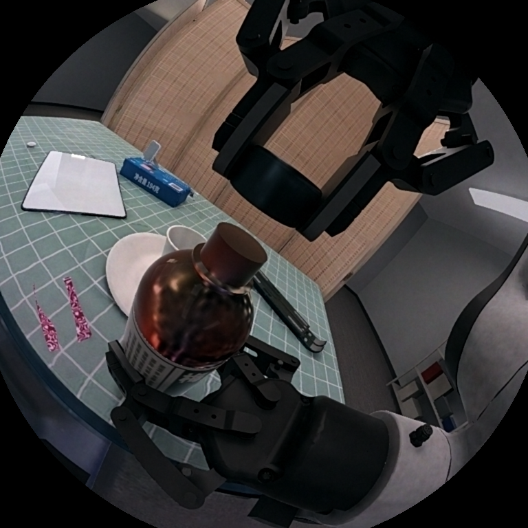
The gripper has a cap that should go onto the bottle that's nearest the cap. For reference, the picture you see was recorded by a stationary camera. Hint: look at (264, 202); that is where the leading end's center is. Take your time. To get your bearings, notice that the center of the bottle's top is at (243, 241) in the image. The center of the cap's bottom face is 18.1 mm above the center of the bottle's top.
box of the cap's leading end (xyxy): [229, 179, 296, 228]
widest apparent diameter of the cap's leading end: 82 px
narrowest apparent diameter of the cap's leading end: 16 px
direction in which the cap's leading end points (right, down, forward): [-0.58, 0.69, 0.43]
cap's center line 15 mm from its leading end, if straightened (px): (289, 170)
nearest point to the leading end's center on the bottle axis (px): (270, 206)
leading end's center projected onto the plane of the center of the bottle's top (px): (236, 237)

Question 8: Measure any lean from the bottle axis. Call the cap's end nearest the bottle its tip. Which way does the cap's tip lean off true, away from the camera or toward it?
Away

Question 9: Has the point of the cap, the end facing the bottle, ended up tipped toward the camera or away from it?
Away from it

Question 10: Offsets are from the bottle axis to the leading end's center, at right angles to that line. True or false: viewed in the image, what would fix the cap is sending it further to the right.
True

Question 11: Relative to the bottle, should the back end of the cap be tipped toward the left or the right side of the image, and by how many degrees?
Toward the right side, 2 degrees

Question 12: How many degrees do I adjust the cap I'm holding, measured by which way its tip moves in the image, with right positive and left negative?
-2°
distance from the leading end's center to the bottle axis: 3.4 mm
